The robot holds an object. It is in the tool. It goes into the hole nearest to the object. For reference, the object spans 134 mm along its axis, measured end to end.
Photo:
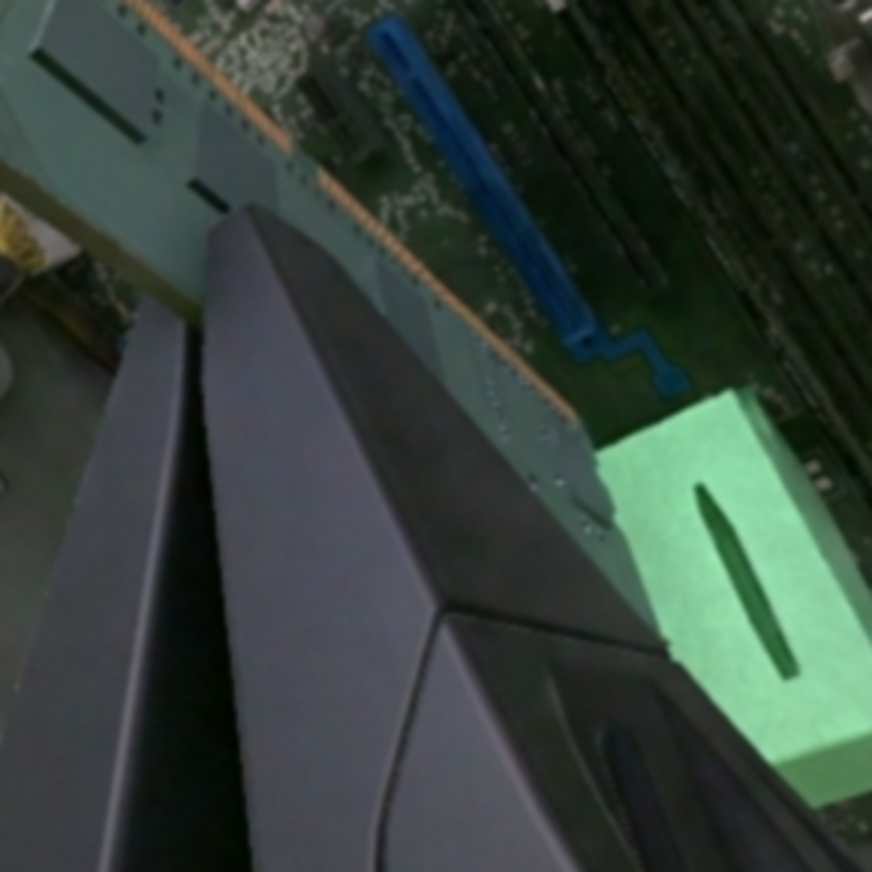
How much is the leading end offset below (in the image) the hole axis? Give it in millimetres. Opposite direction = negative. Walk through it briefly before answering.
Leading end at (618, 521), hole at (740, 572)
Gap along the axis ≈ 44.2 mm
Pushed straight in, it lands at (737, 625)
Its miss has a component of 50.6 px down in the image
Scale that way ≈ 6.86 px/mm
Offset = 50.6 / 6.86 = 7.4 mm
Answer: 7.4
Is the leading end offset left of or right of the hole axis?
Left
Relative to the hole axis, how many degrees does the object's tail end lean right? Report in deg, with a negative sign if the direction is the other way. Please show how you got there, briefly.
Leading end at (618, 521)
50 mm back along its center line: (386, 324)
If it were straight, that would be at (392, 326)
The difference has a component of 6.8 px left
At about 9.67 px/mm, that's 6.8 / 9.67 = 0.7 mm
Its tail end leans asin(0.7 / 50) = 1° that way, so its leading end points right
Answer: -1
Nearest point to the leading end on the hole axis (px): (626, 461)
